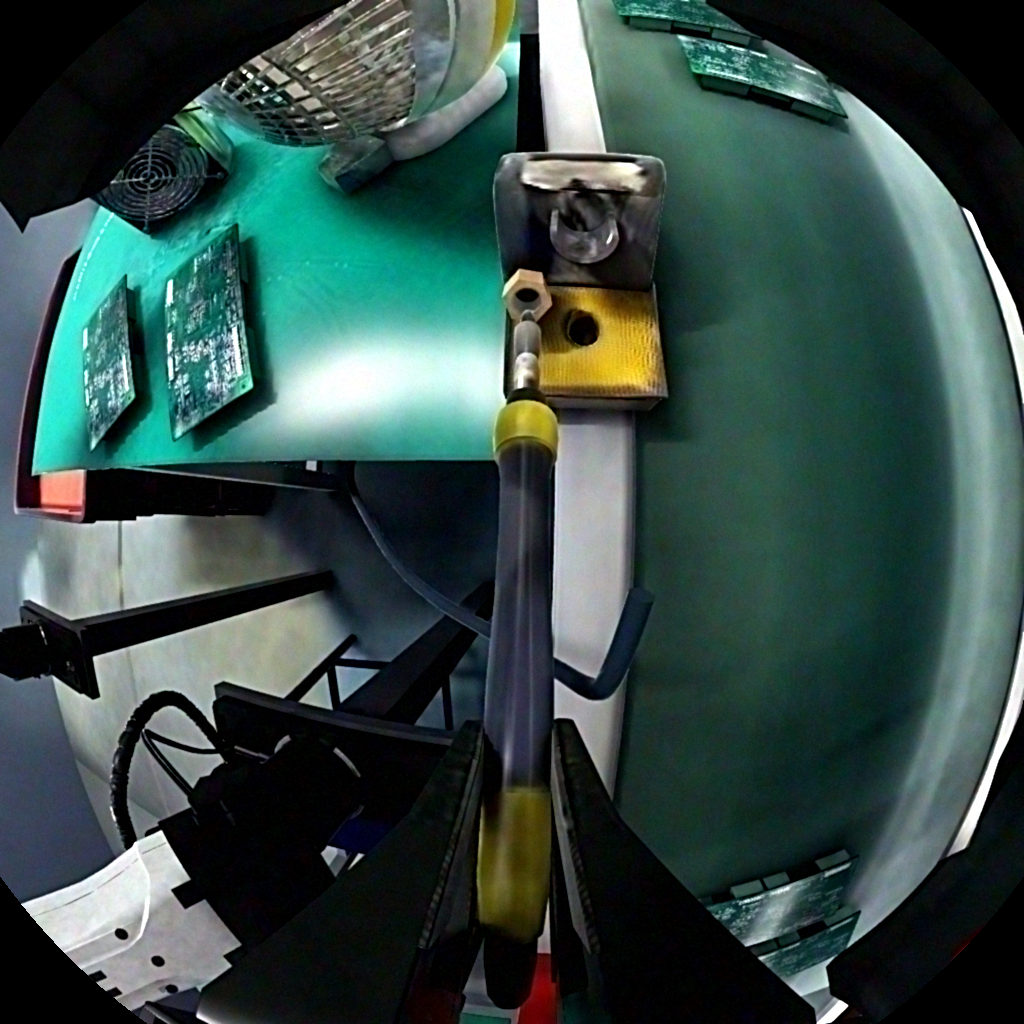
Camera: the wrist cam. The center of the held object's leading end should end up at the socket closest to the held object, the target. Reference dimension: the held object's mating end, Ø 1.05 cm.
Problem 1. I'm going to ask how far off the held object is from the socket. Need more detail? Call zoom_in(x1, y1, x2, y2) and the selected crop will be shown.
zoom_in(460, 250, 560, 350)
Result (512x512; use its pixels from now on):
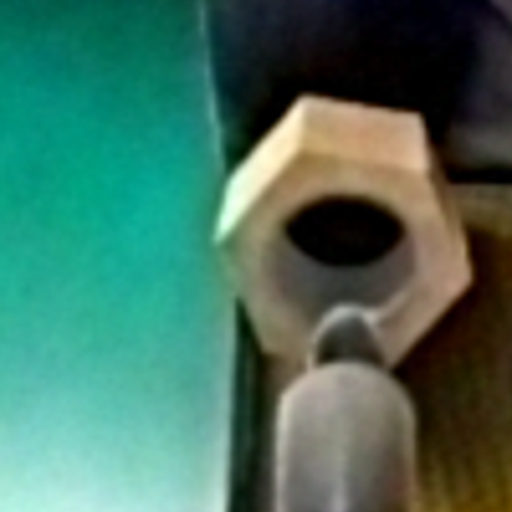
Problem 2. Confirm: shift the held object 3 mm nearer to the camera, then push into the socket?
No. Tilt the held object's tail end 13.9° nearer to the camera, pivoting on its leading end. Then make that move, and guide it straight in.
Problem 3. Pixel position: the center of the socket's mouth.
[344, 261]
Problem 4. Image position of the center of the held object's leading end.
[347, 313]
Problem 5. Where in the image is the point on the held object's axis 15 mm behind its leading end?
[346, 407]
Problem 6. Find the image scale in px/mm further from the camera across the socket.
10.7
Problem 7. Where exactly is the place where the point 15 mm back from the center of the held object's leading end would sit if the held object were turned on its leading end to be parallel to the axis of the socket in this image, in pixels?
[347, 366]
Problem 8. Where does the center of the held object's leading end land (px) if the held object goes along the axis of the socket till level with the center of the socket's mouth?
[348, 289]
